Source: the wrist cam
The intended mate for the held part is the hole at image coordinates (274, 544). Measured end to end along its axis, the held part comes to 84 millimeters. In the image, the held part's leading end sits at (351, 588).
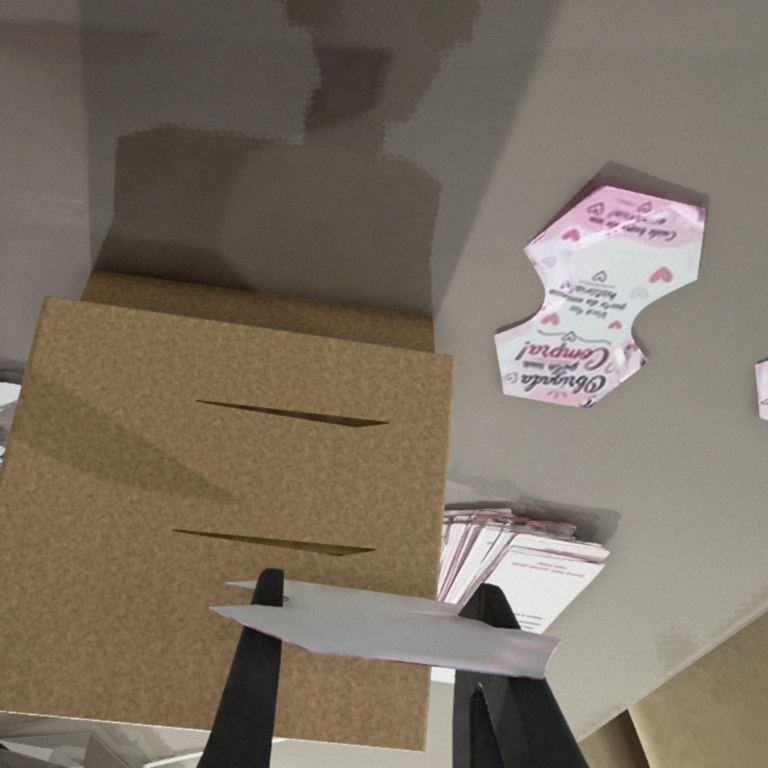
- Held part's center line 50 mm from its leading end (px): (384, 621)
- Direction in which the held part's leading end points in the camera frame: [-0.14, 0.14, 0.98]
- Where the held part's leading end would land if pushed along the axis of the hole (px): (344, 593)

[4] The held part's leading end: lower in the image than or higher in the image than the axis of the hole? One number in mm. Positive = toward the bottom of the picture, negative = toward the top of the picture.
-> 10.8

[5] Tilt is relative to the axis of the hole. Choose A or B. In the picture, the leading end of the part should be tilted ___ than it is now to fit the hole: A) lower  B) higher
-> A
